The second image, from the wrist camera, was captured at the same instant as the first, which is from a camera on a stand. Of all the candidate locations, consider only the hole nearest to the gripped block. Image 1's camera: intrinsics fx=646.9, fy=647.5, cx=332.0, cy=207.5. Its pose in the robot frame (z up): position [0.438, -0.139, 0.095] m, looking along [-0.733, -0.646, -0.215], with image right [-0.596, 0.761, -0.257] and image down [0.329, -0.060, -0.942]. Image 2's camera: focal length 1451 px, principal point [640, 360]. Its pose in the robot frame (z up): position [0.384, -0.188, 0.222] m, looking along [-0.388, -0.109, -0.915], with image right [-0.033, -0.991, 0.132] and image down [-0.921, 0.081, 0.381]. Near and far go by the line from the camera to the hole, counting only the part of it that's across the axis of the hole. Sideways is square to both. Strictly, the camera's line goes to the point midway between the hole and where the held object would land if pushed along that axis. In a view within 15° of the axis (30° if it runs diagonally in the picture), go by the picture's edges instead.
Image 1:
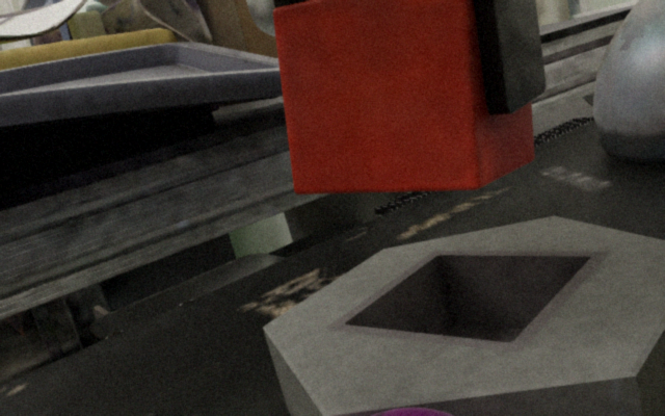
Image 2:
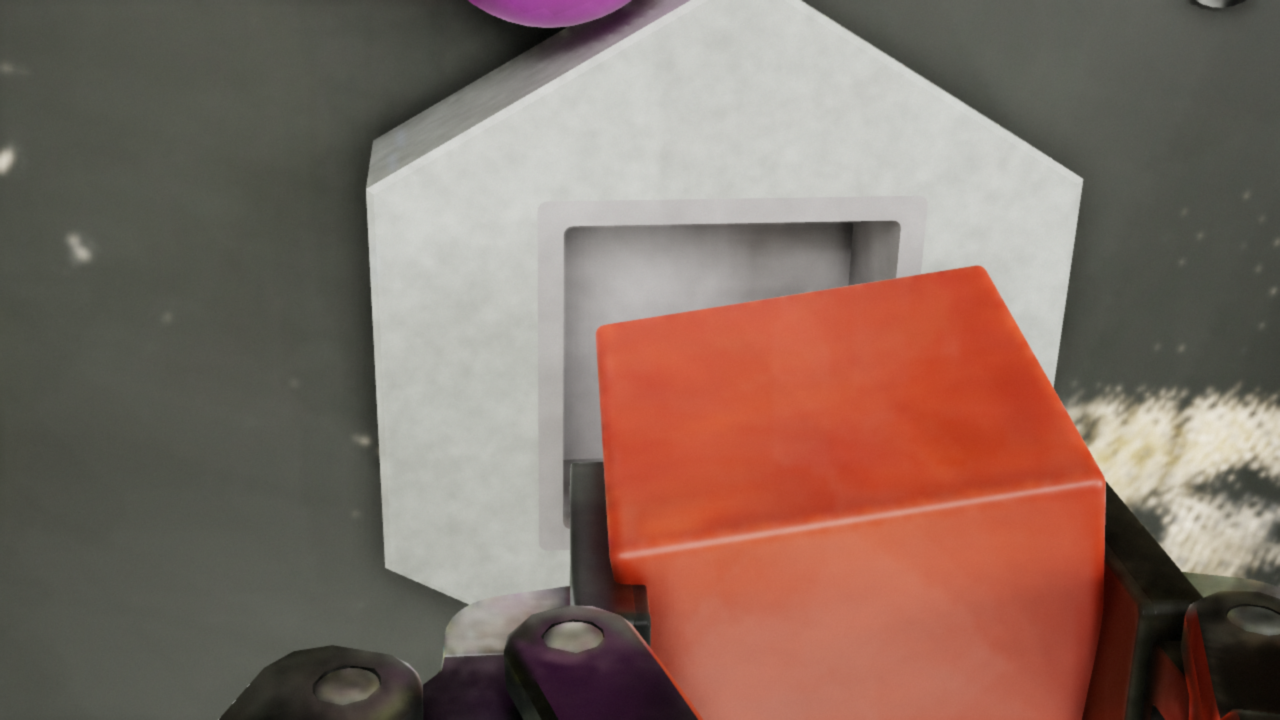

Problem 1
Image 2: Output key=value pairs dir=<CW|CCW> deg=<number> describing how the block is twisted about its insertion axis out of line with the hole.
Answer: dir=CCW deg=11
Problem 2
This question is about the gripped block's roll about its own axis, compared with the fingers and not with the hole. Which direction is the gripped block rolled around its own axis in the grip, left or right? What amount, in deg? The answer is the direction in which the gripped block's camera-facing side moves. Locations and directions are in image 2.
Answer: 9° left
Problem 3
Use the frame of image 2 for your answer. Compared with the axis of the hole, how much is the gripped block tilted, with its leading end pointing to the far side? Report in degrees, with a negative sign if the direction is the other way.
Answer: -6
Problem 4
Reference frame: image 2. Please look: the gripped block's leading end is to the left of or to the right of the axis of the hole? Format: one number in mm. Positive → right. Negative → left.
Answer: +5.1
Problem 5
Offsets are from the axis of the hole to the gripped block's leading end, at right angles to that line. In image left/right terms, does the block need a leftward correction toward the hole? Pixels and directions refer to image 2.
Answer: Yes
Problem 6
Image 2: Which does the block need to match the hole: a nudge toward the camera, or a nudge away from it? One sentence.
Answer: It needs a nudge away from the camera.
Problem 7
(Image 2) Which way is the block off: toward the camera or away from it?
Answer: Toward the camera, 2.2 mm.
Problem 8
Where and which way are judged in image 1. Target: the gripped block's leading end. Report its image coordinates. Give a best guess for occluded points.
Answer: [419, 177]
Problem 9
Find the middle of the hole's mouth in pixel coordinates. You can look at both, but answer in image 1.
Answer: [467, 290]
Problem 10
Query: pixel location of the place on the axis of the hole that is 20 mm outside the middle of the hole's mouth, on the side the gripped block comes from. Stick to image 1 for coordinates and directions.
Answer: [451, 219]
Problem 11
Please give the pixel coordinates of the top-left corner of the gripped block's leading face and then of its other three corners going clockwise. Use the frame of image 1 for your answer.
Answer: [292, 195], [379, 168], [536, 161], [479, 190]
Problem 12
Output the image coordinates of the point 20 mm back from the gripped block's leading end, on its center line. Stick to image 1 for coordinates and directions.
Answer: [412, 98]
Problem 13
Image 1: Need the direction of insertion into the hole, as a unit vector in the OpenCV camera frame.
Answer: [0.26, 0.94, 0.21]
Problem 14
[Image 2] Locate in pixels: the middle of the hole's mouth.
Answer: [727, 379]
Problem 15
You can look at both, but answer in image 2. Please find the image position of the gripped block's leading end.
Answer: [805, 449]
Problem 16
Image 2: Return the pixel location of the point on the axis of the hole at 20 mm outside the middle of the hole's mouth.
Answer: [755, 437]
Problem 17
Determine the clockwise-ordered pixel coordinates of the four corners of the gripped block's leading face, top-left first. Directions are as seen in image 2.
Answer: [593, 322], [984, 260], [993, 562], [649, 615]
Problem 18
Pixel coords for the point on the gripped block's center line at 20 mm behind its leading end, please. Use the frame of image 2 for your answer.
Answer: [832, 548]
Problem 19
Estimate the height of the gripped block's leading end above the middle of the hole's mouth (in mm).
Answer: 33.1
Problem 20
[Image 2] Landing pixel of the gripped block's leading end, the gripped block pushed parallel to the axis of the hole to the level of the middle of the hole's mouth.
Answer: [752, 351]
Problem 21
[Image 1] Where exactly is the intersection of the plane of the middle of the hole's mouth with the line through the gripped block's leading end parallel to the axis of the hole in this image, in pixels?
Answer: [448, 296]
